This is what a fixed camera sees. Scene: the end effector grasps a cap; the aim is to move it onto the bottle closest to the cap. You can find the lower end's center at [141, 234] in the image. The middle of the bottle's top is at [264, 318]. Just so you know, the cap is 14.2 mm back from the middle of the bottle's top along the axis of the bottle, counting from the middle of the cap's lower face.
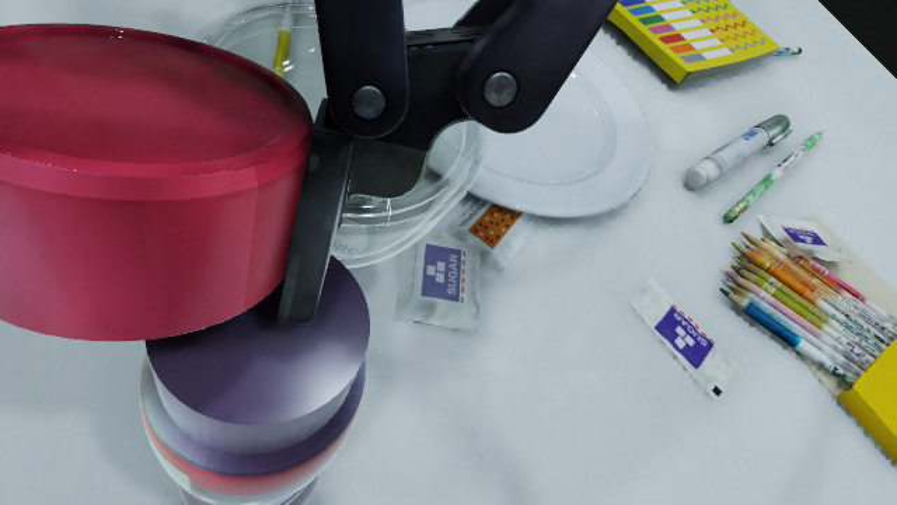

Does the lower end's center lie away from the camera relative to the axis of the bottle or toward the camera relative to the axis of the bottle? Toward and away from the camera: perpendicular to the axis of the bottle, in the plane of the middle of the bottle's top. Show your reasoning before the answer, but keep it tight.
Lower end at [141, 234], bottle at [264, 318]
Gap along the axis ≈ 14.2 mm
Pushed straight on, it lands at [151, 277]
Its miss has a component of 52.1 px away from the camera
Scale that way ≈ 4.47 px/mm
Offset = 52.1 / 4.47 = 11.7 mm
So: away

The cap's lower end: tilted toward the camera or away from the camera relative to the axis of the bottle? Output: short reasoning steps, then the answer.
If it were straight, the cap would be seen about 36° from end-on
It's seen about 53° from end-on
Its top leans 53 - 36 = 17° away from the camera, so its lower end points toward the camera
So: toward
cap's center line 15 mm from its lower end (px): [140, 158]
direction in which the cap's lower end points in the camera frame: [-0.29, 0.78, 0.56]
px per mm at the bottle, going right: 5.3
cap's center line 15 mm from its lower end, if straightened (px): [129, 177]
